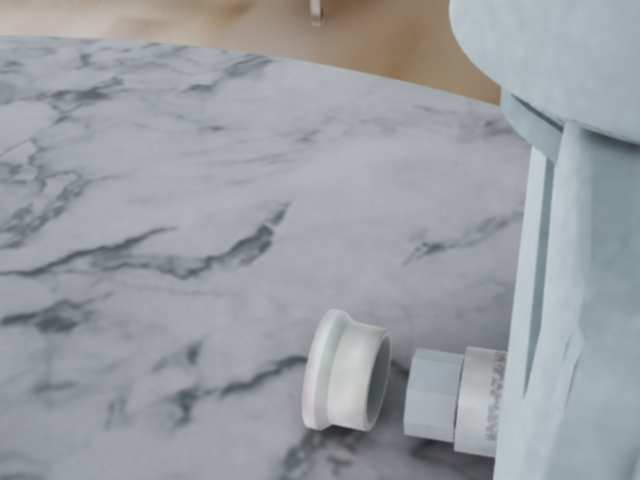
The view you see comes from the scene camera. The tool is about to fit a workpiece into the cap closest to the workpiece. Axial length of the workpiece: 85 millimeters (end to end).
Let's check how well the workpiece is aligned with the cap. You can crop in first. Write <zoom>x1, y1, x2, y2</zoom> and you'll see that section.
<zoom>330, 260, 550, 480</zoom>
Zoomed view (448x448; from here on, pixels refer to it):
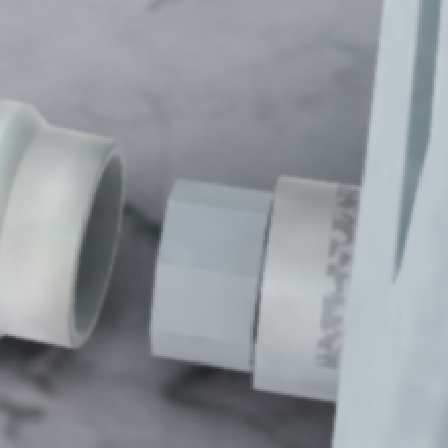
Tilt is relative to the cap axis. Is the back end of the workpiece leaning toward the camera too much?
No
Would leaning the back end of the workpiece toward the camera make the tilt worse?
No
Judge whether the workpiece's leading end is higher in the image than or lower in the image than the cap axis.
Lower
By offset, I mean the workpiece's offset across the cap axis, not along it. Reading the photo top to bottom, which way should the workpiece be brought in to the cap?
Toward the top
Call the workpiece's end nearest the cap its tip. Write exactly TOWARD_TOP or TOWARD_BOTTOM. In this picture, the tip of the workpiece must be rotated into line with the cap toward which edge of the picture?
TOWARD_TOP
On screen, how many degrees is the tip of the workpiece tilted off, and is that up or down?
3.5°, down
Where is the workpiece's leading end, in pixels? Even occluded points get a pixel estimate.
[164, 266]
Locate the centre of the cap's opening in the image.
[99, 244]
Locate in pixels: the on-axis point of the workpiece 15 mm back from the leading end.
[274, 283]
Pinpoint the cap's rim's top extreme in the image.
[117, 153]
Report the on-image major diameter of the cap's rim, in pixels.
185 px
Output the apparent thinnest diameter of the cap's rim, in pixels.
32 px
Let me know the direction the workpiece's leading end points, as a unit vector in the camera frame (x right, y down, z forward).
[-0.97, -0.12, 0.20]
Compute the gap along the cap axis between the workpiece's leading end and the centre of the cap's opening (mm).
9 mm
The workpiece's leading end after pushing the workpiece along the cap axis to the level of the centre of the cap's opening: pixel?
[99, 252]
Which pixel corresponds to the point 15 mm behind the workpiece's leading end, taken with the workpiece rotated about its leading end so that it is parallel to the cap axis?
[273, 289]
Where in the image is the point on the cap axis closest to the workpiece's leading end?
[164, 258]
